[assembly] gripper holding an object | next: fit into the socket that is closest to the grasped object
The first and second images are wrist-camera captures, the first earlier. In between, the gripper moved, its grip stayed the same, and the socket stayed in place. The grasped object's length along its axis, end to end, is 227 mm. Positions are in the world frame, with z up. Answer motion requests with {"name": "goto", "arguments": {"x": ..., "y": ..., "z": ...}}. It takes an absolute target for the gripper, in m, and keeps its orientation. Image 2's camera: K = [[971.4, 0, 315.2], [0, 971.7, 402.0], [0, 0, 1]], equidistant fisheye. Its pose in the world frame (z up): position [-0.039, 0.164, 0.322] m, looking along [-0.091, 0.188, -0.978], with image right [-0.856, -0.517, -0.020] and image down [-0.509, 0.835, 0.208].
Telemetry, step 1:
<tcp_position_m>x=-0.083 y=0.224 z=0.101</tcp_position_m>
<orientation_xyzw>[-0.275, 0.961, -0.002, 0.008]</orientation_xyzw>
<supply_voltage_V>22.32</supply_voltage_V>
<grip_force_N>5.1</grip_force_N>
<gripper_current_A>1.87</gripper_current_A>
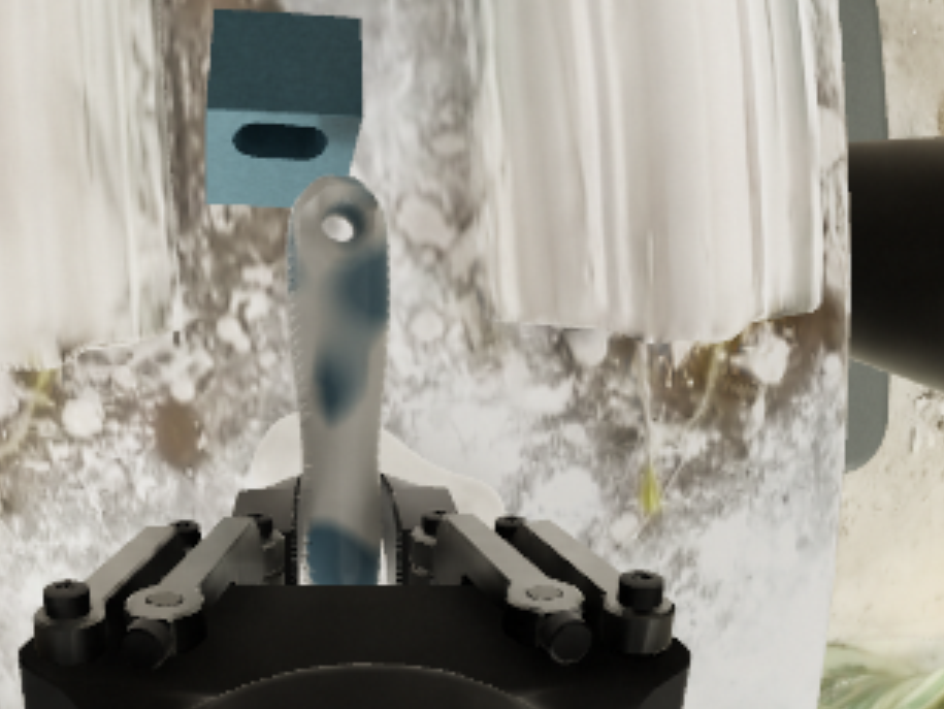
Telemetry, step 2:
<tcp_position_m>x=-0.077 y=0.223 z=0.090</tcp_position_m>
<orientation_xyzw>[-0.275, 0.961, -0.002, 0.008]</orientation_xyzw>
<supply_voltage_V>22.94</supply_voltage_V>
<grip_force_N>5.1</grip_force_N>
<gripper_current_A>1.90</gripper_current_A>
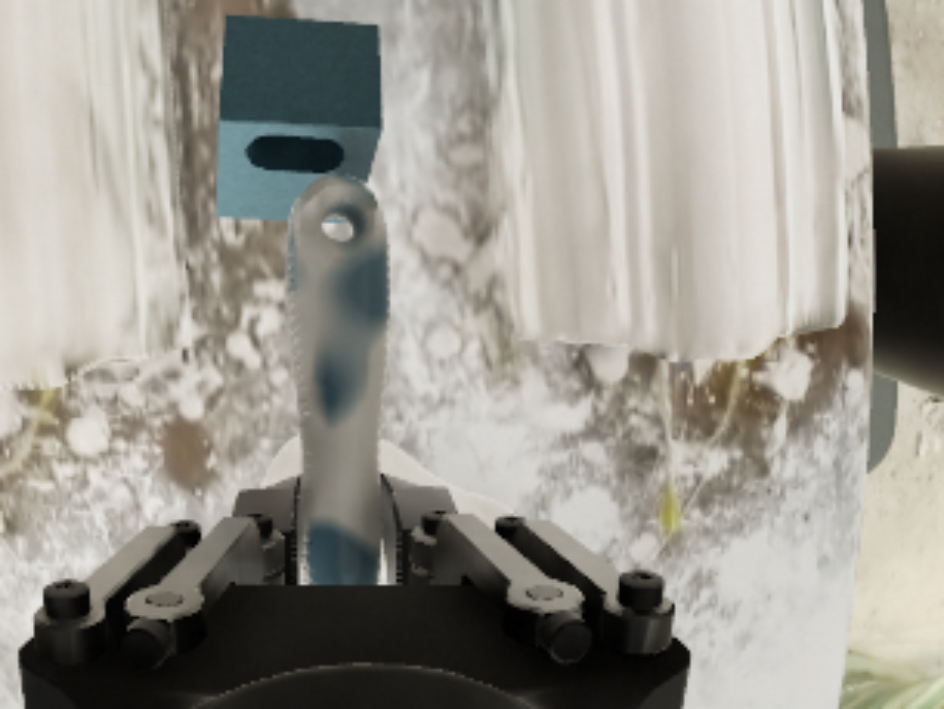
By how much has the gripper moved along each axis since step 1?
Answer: x=0.006 y=-0.001 z=-0.011
